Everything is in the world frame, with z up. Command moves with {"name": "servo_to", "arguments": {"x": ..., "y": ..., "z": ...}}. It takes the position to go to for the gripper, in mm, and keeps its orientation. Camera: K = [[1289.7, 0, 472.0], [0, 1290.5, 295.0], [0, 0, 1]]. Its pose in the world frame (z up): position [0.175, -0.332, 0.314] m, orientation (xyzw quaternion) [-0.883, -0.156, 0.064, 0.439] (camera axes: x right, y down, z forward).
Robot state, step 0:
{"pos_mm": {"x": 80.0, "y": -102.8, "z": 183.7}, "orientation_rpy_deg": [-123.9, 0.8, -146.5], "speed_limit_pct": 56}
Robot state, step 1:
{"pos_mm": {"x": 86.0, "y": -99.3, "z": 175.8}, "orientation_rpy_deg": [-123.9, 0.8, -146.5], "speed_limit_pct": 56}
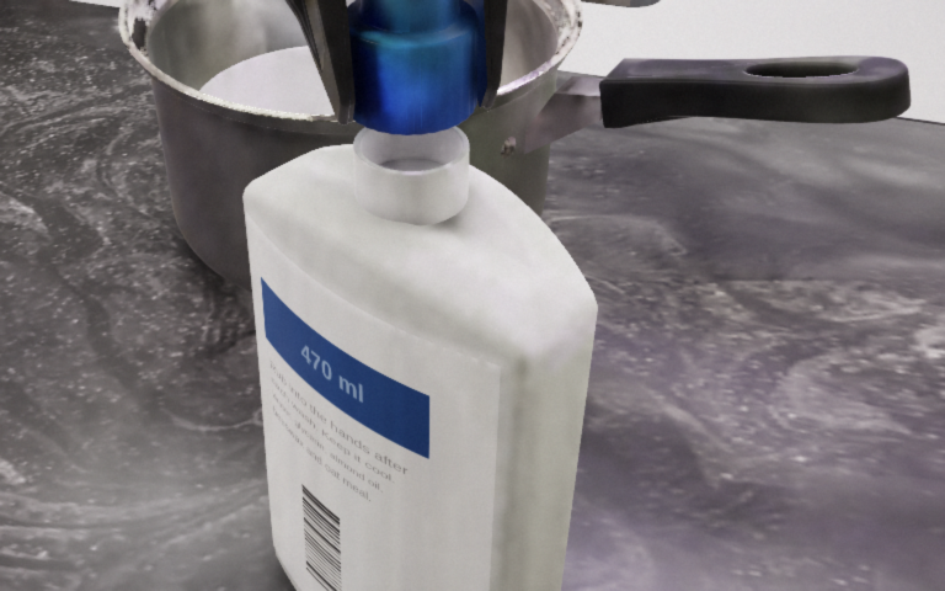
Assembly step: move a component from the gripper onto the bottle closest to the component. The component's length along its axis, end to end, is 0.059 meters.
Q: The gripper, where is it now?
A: {"x": 86.0, "y": -99.3, "z": 175.8}
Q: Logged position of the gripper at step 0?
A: {"x": 80.0, "y": -102.8, "z": 183.7}
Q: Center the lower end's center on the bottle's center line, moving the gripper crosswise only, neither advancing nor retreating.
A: {"name": "servo_to", "arguments": {"x": 88.0, "y": -103.8, "z": 175.8}}
